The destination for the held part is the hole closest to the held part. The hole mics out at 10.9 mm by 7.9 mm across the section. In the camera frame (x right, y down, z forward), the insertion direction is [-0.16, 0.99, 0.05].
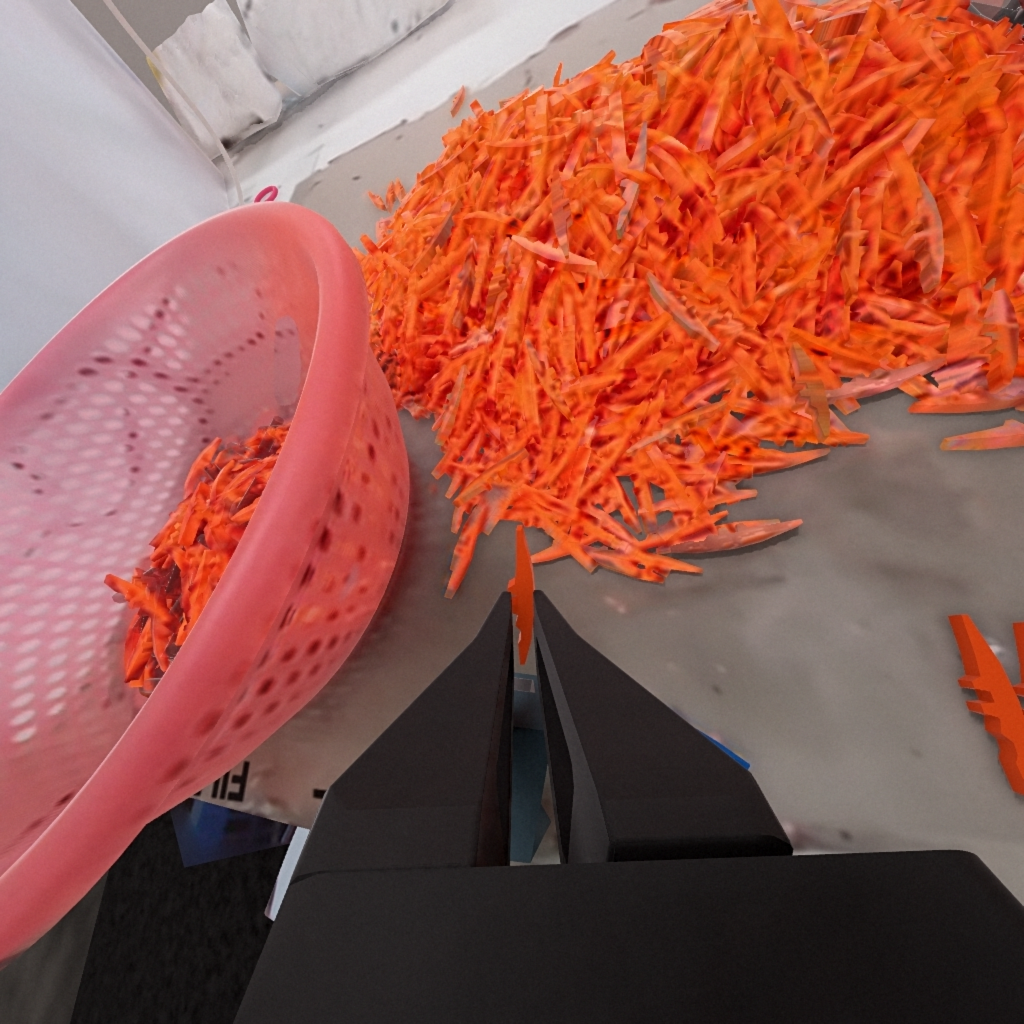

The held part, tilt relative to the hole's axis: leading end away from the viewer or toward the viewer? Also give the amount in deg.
away, 14°

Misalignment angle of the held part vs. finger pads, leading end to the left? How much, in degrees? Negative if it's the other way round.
1
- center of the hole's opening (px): (518, 684)
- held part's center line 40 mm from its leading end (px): (522, 551)

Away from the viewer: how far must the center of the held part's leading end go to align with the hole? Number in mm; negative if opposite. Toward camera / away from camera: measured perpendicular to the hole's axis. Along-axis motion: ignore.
7

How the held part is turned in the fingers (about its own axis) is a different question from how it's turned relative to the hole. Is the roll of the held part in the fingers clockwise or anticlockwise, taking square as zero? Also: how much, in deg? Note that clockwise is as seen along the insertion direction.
clockwise, 6°
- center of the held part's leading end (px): (523, 659)
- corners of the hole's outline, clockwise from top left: (503, 676), (532, 680), (534, 692), (504, 688)
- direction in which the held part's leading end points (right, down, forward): [0.02, 0.96, 0.27]
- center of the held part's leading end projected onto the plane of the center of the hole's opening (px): (517, 695)

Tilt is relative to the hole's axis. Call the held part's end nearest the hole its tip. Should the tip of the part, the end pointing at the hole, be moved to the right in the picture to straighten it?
No
